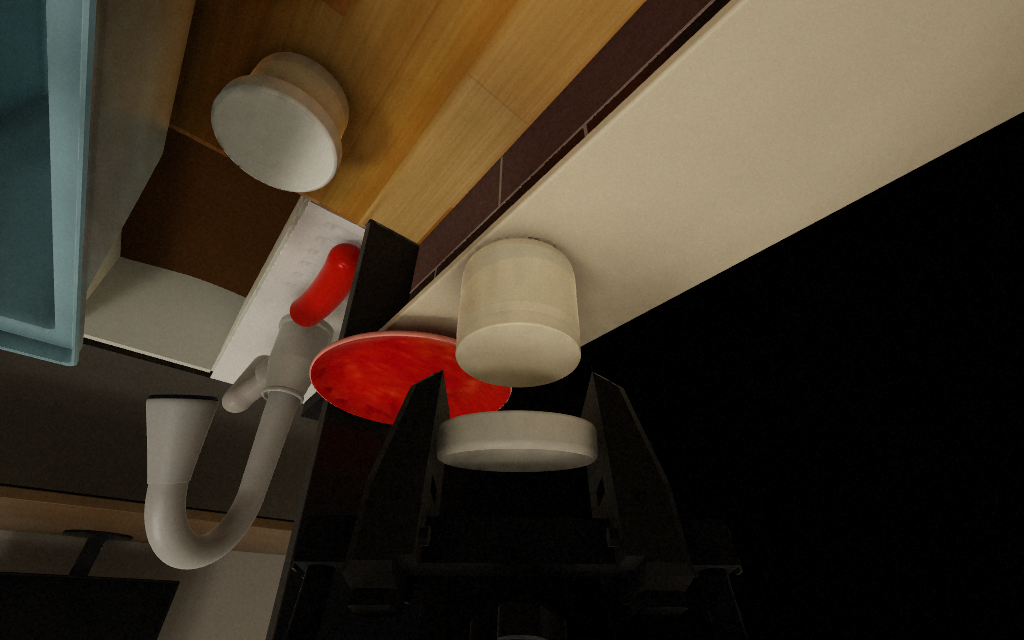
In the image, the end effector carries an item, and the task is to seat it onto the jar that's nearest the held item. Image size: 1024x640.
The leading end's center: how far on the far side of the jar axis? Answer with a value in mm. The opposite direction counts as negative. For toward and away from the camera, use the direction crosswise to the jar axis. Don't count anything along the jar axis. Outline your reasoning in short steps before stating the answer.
Leading end at (517, 430), jar at (518, 359)
Gap along the axis ≈ 21.7 mm
Pushed straight on, it lands at (517, 364)
Its miss has a component of 4.8 px away from the camera
Scale that way ≈ 1.58 px/mm
Offset = 4.8 / 1.58 = 3.0 mm
Answer: 3.0

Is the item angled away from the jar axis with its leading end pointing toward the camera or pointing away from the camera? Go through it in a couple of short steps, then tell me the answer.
Leading end at (517, 430)
10 mm back along its center line: (517, 466)
If it were straight, that would be at (516, 465)
The difference has a component of 1.6 px away from the camera
At about 1.08 px/mm, that's 1.6 / 1.08 = 1.5 mm
Its back end leans asin(1.5 / 10) = 9° that way, so its leading end points toward the camera
Answer: Toward

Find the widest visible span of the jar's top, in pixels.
125 px

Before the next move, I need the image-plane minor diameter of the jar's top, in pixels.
63 px

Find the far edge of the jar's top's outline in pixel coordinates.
(517, 388)

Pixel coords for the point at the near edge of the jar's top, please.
(518, 323)
